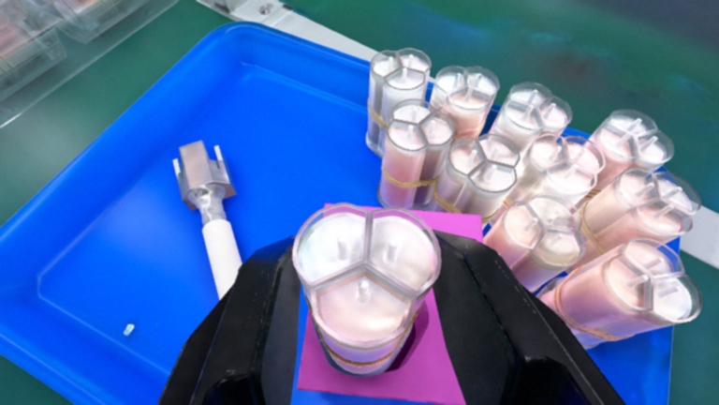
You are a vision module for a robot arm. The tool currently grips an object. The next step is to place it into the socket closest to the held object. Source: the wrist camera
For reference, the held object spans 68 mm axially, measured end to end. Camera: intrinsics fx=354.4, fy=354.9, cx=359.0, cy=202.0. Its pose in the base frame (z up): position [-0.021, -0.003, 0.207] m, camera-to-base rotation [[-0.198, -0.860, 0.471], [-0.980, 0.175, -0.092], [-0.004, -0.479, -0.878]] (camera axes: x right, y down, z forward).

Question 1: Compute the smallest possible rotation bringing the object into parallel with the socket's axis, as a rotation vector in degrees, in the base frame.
[-1, -1, 0]

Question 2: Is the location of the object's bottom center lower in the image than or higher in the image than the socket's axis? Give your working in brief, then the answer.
Bottom at [361, 321], socket at [378, 316]
Gap along the axis ≈ 1.5 mm
Pushed straight in, it lands at [361, 321]
Its miss has a component of 5.2 px down in the image
Scale that way ≈ 2.67 px/mm
Offset = 5.2 / 2.67 = 1.9 mm
So: lower

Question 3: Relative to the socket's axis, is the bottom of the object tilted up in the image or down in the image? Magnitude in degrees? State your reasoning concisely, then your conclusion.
Bottom at [361, 321]
50 mm back along its center line: [364, 280]
If it were straight, that would be at [362, 285]
The difference has a component of 4.2 px up in the image
At about 3.79 px/mm, that's 4.2 / 3.79 = 1.1 mm
Its tail end leans asin(1.1 / 50) = 1° that way, so its bottom points down in the image
So: 1° down

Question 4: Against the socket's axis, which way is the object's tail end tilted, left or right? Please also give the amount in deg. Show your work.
Bottom at [361, 321]
50 mm back along its center line: [364, 280]
If it were straight, that would be at [362, 285]
The difference has a component of 2.4 px right
At about 3.84 px/mm, that's 2.4 / 3.84 = 0.6 mm
Its tail end leans asin(0.6 / 50) = 1° that way, so its bottom points left
So: 1° right

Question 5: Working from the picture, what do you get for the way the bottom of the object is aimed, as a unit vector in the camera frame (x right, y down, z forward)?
[-0.01, 0.50, 0.87]
